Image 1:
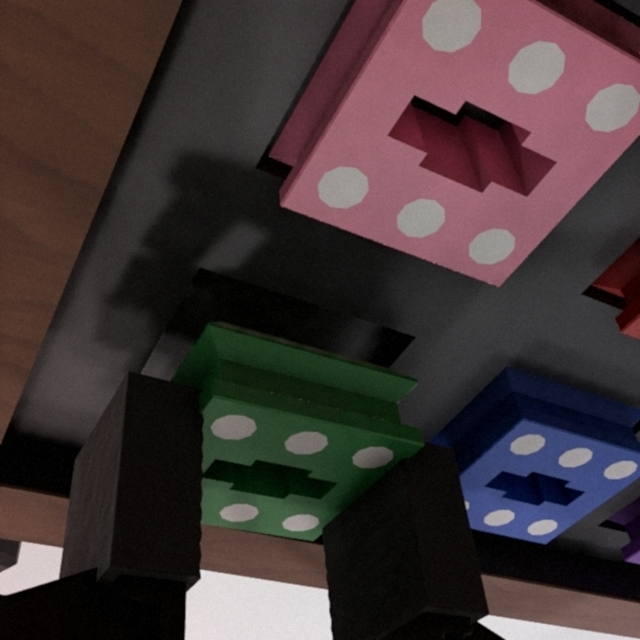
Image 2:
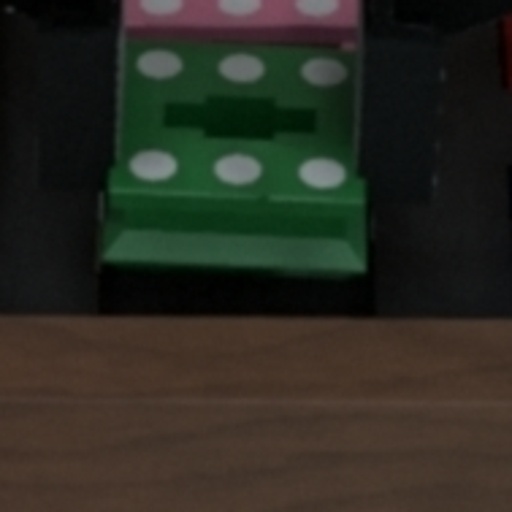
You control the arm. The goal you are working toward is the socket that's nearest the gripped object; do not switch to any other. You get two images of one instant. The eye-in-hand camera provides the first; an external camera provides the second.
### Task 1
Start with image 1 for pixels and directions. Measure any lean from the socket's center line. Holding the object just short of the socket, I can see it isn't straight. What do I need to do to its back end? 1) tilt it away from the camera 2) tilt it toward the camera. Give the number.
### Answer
2

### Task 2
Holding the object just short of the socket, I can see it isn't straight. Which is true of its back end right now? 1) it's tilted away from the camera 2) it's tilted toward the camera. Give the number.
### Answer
1

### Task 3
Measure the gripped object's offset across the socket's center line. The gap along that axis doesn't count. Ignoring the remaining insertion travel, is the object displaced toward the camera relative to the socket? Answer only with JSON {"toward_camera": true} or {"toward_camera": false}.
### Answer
{"toward_camera": true}

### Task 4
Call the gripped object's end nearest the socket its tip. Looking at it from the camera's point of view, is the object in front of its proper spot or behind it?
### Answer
front
